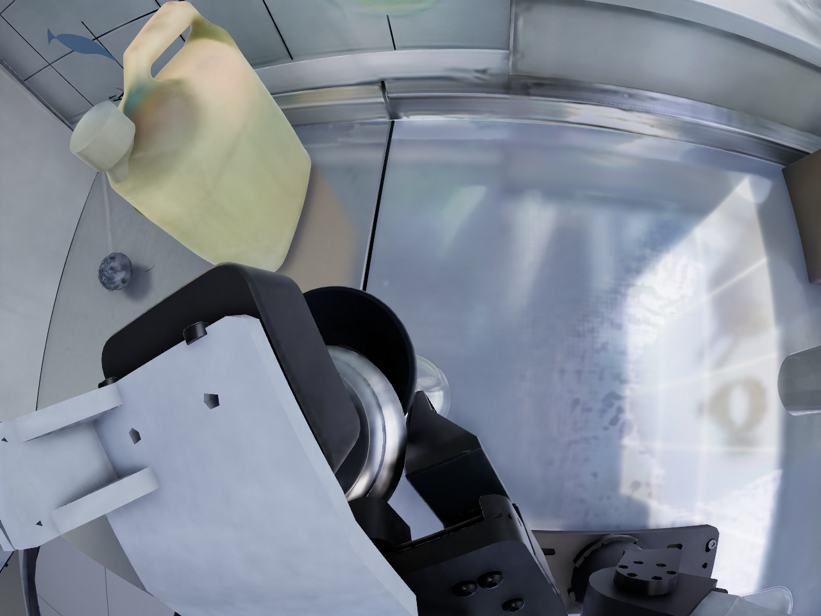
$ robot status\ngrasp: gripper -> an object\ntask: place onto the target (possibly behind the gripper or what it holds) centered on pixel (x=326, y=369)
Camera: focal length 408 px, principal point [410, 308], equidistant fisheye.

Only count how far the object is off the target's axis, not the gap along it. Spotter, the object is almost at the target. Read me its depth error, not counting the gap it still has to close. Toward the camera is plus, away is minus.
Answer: +1.2 mm

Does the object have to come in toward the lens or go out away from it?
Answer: out

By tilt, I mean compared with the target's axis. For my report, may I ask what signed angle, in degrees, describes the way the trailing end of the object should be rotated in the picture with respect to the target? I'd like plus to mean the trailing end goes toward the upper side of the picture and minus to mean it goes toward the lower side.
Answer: -5.8°

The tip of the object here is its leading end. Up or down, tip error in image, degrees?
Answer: Down 5.8°

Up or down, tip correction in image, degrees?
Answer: Up 5.8°

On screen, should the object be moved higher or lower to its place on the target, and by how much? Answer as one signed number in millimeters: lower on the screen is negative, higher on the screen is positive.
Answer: +23.9 mm

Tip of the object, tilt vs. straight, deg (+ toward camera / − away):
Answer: 8.1°

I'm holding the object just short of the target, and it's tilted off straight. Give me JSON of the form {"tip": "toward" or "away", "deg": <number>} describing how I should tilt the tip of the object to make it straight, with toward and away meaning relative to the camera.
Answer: {"tip": "away", "deg": 8.1}

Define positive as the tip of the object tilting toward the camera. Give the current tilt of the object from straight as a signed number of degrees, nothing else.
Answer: 8.1
